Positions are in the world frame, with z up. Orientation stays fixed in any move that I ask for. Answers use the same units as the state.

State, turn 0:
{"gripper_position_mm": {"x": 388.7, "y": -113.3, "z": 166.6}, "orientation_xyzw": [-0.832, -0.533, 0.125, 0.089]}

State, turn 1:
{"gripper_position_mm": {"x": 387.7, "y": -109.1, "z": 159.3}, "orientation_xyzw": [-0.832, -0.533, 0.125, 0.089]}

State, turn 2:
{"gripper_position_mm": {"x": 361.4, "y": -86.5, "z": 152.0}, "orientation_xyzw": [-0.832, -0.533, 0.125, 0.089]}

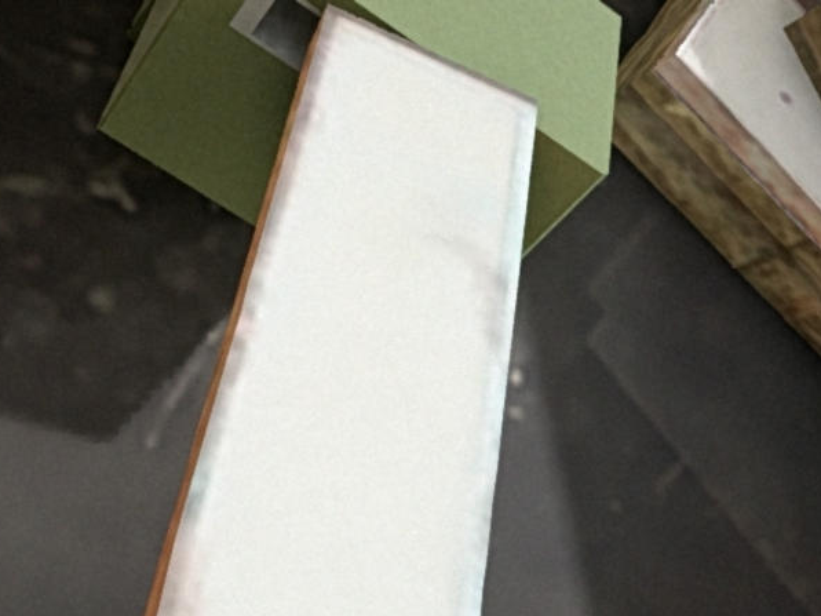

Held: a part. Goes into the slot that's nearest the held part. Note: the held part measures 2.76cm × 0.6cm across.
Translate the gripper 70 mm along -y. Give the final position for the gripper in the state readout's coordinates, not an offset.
{"x": 361.4, "y": -156.5, "z": 152.0}
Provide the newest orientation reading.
[-0.832, -0.533, 0.125, 0.089]
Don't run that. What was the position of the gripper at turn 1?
{"x": 387.7, "y": -109.1, "z": 159.3}
